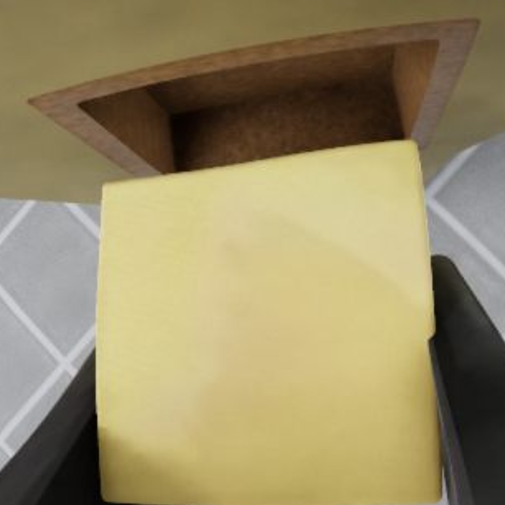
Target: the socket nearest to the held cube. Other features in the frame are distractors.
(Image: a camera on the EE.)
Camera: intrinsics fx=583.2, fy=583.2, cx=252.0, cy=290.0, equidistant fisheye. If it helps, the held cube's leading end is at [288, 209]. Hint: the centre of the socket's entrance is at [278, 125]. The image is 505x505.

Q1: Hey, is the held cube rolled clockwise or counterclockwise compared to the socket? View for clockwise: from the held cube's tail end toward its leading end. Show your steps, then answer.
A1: Across its leading end, its midline runs from [165, 225] to [422, 194]
Matched to the socket, that would run from [160, 220] to [421, 200]
So it's rolled about 7° counterclockwise
So: counterclockwise

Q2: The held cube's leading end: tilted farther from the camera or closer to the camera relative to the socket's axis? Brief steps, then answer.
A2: If it were straight, the held cube would be seen about 79° from end-on
It's seen about 71° from end-on
Its tail end leans 79 - 71 = 8° closer to the camera, so its leading end points farther from the camera
So: farther

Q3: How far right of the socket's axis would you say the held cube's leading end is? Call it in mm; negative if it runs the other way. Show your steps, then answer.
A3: Leading end at [288, 209], socket at [278, 125]
Gap along the axis ≈ 11.5 mm
Pushed straight in, it lands at [274, 126]
Its miss has a component of 3.6 px left
Scale that way ≈ 7.54 px/mm
Offset = 3.6 / 7.54 = 0.5 mm
So: -0.5

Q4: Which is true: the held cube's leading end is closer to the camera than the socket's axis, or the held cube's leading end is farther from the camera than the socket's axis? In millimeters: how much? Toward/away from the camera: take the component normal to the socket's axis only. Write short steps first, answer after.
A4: Leading end at [288, 209], socket at [278, 125]
Gap along the axis ≈ 11.5 mm
Pushed straight in, it lands at [274, 126]
Its miss has a component of 0.5 px farther from the camera
Scale that way ≈ 2.46 px/mm
Offset = 0.5 / 2.46 = 0.2 mm
So: 0.2 mm farther

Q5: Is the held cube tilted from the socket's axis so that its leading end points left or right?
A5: right

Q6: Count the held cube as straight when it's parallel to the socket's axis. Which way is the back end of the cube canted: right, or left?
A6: It's canted left.

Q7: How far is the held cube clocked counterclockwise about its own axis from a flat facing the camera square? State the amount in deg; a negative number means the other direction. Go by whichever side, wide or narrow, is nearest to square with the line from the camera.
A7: 12

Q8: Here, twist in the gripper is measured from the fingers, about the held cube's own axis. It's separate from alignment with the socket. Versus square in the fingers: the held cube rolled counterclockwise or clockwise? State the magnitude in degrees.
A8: 0°
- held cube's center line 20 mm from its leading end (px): [296, 365]
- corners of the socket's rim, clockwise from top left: [73, 104], [450, 32], [406, 146], [175, 185]
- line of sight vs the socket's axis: 71°
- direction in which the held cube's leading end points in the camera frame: [-0.03, -0.98, 0.20]
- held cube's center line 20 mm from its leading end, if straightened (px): [312, 363]
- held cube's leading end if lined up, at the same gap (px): [292, 208]
